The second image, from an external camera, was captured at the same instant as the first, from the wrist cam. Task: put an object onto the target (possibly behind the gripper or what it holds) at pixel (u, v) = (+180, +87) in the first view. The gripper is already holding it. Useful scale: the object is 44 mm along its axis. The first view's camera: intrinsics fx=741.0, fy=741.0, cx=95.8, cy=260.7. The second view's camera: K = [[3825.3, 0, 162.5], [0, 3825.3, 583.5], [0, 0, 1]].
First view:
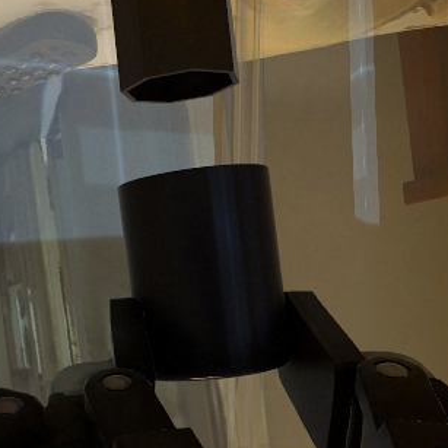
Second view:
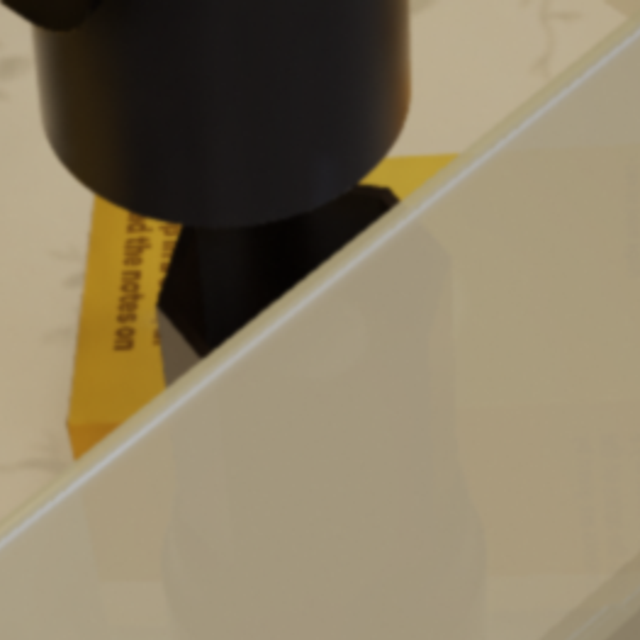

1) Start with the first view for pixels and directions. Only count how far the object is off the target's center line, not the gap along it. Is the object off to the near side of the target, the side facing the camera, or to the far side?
near

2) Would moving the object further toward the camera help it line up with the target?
No

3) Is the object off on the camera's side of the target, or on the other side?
the camera's side
